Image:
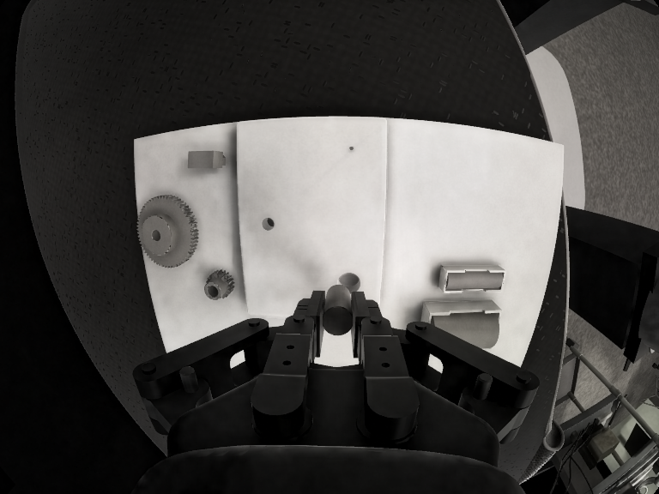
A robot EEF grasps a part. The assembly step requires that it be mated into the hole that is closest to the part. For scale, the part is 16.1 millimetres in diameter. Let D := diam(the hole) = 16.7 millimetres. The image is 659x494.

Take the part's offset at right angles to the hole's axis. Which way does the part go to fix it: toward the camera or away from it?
Toward the camera, 1.4 mm.

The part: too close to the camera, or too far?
Too far

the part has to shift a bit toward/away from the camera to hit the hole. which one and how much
toward, 1.4 mm

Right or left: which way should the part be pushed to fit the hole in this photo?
It should be pushed to the right.

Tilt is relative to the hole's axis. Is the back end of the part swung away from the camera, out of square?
No

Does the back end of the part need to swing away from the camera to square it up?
Yes

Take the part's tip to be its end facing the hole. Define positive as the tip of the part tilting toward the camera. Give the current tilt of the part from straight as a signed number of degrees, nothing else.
-10
